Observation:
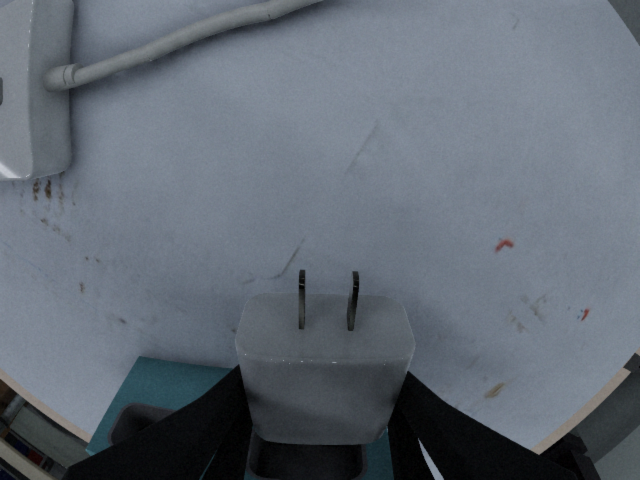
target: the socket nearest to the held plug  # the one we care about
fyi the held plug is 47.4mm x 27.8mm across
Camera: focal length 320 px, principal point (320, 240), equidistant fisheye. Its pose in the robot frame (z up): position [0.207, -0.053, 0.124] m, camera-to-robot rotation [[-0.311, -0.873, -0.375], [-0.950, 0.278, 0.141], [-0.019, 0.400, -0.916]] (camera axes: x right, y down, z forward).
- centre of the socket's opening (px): (306, 452)
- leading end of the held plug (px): (319, 415)
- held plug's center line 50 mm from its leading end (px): (326, 318)
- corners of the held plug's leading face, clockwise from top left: (261, 384), (377, 386), (385, 445), (252, 442)
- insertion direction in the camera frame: [-0.01, 0.92, 0.40]
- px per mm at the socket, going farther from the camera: 1.9
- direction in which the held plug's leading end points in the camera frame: [-0.04, 0.88, 0.46]
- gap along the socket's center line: 3.1 cm
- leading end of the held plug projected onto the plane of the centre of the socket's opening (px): (318, 452)
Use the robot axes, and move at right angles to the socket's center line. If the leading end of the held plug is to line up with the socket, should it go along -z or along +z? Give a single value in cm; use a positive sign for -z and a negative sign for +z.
0.0
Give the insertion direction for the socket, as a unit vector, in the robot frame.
[-0.95, 0.32, 0.00]
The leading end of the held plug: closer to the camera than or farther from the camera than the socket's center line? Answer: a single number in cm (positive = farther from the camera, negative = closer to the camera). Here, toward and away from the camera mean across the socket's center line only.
0.0
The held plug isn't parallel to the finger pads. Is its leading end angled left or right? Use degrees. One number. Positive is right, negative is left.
0
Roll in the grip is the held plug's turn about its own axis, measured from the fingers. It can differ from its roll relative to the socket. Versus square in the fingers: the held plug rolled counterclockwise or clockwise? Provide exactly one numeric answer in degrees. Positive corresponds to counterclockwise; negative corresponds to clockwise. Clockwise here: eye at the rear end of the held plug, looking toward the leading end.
0
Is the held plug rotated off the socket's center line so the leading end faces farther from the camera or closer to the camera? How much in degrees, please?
farther, 4°
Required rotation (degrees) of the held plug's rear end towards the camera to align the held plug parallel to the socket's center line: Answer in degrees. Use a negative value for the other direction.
-4
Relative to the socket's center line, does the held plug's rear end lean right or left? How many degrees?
right, 1°
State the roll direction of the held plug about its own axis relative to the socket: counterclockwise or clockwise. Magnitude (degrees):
counterclockwise, 1°
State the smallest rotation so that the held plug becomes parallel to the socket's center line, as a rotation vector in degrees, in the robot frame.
[1, 4, 1]
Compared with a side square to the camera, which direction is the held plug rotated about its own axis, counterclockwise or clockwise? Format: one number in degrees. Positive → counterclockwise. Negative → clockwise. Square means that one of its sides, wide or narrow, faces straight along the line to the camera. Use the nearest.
3
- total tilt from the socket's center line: 4°
